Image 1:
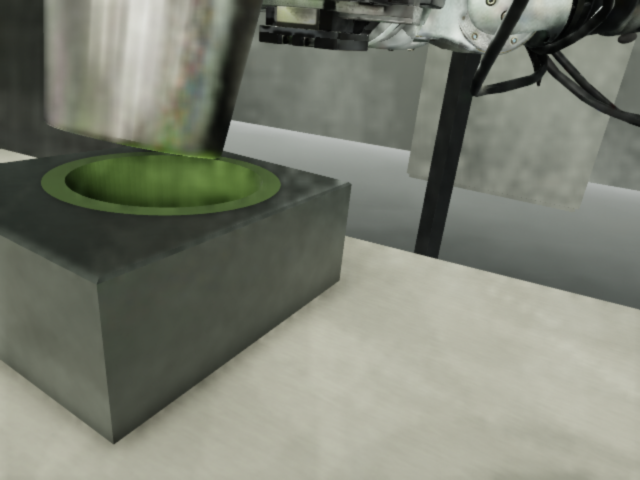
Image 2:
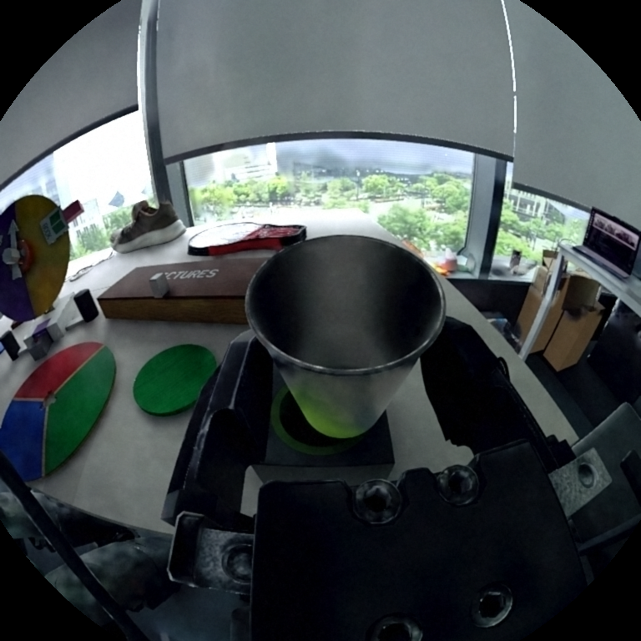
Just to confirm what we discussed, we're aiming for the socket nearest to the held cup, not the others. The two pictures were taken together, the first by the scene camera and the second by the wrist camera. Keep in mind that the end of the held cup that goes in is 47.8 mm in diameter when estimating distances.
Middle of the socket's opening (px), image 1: [169, 176]
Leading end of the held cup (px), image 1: [138, 141]
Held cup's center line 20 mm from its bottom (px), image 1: [149, 65]
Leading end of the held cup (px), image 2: [342, 400]
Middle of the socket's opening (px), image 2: [322, 408]
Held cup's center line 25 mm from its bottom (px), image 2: [343, 378]
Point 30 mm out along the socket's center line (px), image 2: [319, 373]
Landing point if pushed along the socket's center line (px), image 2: [342, 407]
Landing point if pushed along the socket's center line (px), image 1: [140, 168]

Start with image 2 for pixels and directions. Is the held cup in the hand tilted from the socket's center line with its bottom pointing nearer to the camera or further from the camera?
Further

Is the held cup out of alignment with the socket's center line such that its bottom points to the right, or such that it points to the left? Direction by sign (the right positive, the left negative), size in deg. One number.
0

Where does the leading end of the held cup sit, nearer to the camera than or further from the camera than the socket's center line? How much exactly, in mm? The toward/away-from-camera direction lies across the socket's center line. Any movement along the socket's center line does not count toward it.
0 mm

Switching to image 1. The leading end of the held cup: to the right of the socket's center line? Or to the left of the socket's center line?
Left

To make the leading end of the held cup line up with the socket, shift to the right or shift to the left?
Right
